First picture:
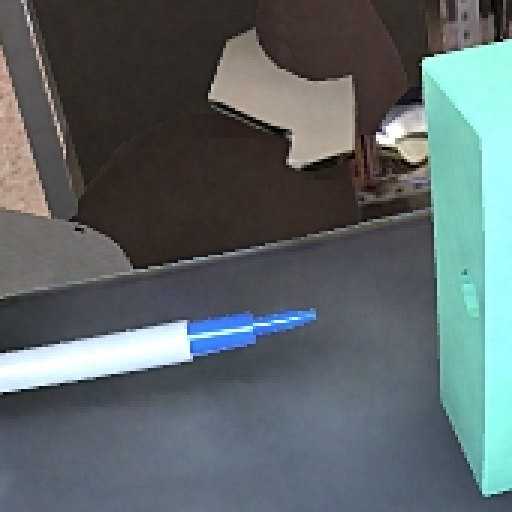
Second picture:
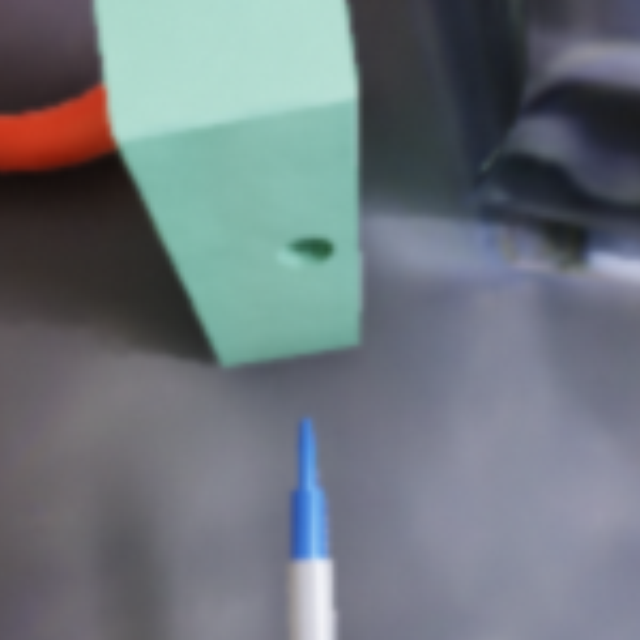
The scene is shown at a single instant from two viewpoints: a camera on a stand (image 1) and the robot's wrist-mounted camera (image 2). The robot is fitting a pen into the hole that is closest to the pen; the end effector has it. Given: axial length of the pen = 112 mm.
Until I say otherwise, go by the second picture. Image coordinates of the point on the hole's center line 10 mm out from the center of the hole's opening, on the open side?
[316, 329]
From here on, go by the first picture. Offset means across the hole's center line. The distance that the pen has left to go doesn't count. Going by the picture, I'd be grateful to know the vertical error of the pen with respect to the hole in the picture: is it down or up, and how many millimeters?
Up, 2.2 mm
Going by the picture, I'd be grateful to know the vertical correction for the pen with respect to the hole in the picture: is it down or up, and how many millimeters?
Down, 2.2 mm
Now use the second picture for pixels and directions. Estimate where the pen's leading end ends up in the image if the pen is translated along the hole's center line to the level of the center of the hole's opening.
[282, 255]
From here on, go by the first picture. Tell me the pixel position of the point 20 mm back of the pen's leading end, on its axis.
[176, 342]
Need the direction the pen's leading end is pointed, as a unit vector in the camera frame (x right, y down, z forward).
[0.95, -0.22, -0.22]
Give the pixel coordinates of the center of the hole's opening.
[469, 294]
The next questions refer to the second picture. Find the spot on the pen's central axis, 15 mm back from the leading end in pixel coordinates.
[309, 537]
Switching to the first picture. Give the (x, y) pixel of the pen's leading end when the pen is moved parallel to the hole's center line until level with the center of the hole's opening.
[462, 280]
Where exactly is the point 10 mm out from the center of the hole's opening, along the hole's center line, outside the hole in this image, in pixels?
[401, 311]
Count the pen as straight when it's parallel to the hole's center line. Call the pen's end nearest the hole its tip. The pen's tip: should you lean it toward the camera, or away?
away
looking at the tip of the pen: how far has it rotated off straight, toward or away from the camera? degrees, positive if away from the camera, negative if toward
-8°
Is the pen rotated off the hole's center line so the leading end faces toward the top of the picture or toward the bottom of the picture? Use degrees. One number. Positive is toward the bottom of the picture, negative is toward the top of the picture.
1
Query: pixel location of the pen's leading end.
[316, 314]
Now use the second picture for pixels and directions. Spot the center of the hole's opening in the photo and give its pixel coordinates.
[306, 253]
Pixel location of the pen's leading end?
[305, 419]
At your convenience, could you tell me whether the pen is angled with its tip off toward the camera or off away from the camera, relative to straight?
Toward
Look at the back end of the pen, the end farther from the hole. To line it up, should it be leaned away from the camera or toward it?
Toward it
